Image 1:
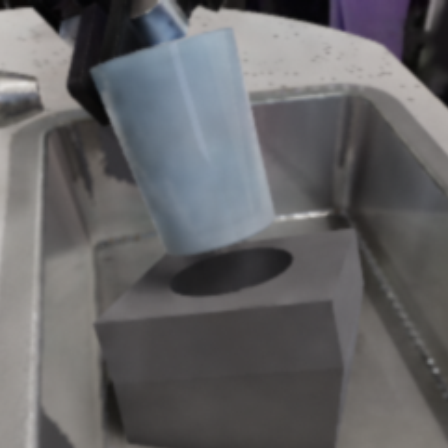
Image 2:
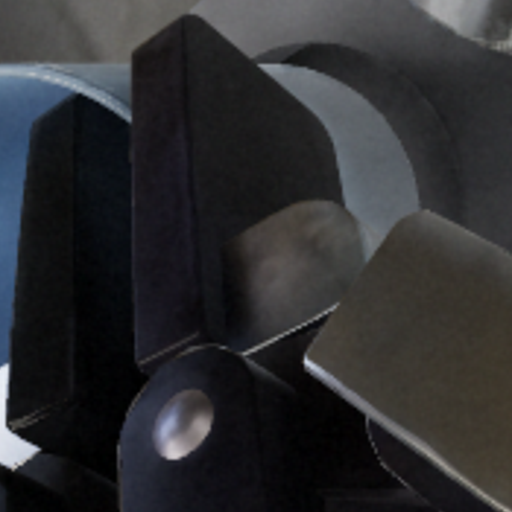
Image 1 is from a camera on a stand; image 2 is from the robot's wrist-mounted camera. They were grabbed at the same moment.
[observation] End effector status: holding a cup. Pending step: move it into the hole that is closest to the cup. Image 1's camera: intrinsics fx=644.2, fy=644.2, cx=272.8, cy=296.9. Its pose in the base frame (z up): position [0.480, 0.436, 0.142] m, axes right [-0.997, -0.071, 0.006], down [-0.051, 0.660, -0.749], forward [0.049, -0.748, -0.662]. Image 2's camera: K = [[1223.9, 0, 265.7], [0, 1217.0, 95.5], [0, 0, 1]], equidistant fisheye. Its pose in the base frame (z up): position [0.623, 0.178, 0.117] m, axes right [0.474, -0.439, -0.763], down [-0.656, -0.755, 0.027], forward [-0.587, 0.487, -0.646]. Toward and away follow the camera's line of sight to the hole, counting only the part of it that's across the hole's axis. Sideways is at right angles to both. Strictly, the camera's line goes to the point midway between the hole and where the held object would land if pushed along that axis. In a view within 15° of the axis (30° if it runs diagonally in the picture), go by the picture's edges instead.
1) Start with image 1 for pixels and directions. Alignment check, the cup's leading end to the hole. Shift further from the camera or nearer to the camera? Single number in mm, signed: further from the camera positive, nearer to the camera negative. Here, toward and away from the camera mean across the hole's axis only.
0
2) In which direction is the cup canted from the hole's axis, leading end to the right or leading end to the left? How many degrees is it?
Right, 4°
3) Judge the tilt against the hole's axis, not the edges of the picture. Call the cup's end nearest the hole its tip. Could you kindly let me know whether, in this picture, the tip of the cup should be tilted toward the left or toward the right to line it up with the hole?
The tip should be tilted toward the left.
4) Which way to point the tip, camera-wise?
Away from the camera.
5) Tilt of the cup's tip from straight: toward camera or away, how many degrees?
Toward, 2°
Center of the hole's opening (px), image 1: (231, 270)
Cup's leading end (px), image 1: (220, 234)
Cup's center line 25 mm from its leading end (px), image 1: (199, 167)
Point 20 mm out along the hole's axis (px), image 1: (218, 218)
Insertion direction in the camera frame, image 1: [0.20, 0.91, 0.37]
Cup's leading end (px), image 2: (280, 209)
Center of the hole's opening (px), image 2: (317, 194)
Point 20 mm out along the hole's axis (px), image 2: (255, 220)
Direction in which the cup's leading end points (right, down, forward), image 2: [0.40, -0.08, 0.92]
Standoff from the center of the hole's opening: 14 mm
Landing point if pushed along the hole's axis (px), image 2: (321, 192)
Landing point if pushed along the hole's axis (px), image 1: (229, 270)
